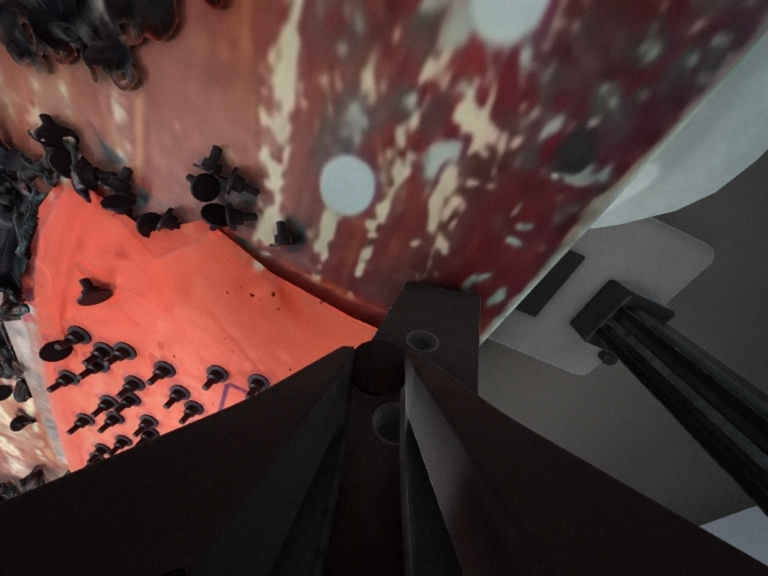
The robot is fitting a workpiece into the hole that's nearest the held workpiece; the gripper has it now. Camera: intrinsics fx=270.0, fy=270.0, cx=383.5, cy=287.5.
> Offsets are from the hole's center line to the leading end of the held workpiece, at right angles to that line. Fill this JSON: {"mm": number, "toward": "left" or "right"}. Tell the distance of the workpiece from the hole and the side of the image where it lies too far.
{"mm": 5.8, "toward": "left"}
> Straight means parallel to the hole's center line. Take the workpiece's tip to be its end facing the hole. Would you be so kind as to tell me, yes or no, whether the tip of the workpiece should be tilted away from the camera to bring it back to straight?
No
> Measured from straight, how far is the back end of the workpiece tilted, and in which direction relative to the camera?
12°, toward the camera
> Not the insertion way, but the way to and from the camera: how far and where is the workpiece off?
1.2 mm too far from the camera
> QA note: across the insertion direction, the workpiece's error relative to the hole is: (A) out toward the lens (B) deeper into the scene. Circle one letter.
B
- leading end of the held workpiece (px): [376, 393]
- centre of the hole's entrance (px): [395, 421]
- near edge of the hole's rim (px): [394, 442]
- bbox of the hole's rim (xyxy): [374, 404, 416, 442]
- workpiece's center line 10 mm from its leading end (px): [378, 371]
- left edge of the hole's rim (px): [374, 419]
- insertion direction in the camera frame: [-0.07, 0.88, 0.47]
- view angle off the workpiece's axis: 29°
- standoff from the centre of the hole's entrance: 8.3 mm
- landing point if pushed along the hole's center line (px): [374, 415]
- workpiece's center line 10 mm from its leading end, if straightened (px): [378, 364]
